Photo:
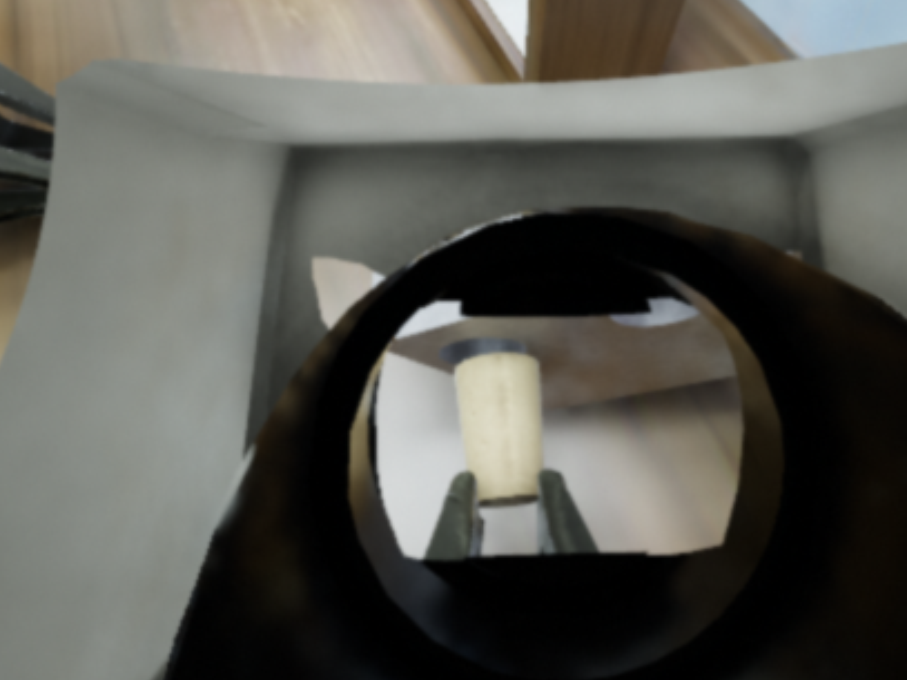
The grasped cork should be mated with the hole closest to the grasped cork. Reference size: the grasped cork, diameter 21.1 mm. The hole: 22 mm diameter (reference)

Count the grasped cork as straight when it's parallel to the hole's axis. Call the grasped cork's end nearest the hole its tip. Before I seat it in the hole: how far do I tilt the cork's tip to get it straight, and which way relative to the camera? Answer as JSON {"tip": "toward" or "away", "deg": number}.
{"tip": "toward", "deg": 4}
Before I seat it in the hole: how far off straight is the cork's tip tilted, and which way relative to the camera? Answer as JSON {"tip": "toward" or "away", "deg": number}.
{"tip": "away", "deg": 4}
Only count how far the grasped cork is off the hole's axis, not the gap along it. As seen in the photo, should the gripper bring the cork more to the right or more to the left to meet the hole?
It should bring it more to the left.
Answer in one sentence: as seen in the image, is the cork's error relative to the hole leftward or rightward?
Its error is rightward.
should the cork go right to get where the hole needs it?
no
